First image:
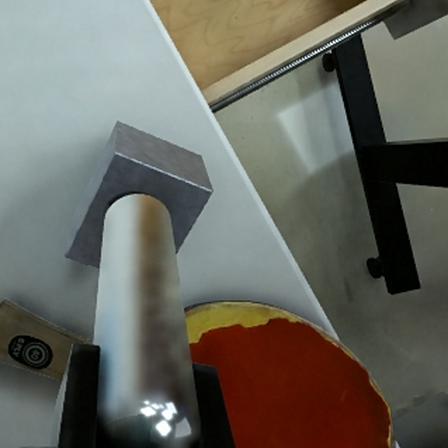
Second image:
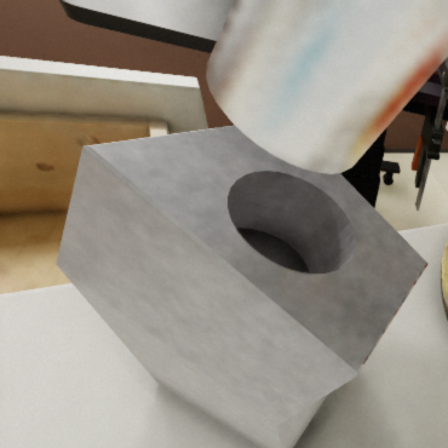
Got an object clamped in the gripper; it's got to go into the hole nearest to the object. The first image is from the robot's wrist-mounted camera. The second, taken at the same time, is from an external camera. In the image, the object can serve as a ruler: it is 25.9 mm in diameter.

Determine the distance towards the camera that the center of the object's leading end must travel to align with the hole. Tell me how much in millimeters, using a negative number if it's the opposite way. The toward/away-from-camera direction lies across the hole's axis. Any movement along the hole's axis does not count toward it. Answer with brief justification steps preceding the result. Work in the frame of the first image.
The first image: leading end at (137, 220), hole at (133, 219)
The second image: leading end at (289, 121), hole at (300, 220)
Let g be the gap along the axis, d the offset away from the first image's camera, and s the offset to the right in the first image
s ≈ 1.6 mm
In the first image it looks 0.6 mm out along the axis: 0.54 g + 0.84 d - 0.01 s = 0.6
In the second image it looks 13.8 mm out along the axis: 0.73 g + 0.13 d + 0.67 s = 13.8
Solving: g = 19.5 mm, d = -11.8 mm
Final answer: -11.8
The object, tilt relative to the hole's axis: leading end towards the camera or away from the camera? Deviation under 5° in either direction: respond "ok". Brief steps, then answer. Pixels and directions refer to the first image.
Leading end at (137, 220)
50 mm back along its center line: (140, 316)
If it were straight, that would be at (140, 315)
The difference has a component of 1.3 px away from the camera
At about 2.63 px/mm, that's 1.3 / 2.63 = 0.5 mm
Its back end leans asin(0.5 / 50) = 1° that way, so its leading end points towards the camera
Final answer: ok
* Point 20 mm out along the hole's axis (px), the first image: (134, 246)
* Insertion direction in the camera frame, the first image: [-0.04, -0.40, 0.92]
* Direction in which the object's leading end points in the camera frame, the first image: [-0.04, -0.41, 0.91]
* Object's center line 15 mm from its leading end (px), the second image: (333, 55)
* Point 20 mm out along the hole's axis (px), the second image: (347, 163)
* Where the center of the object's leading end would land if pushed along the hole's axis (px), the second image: (247, 187)
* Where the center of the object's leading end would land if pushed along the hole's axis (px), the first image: (137, 195)
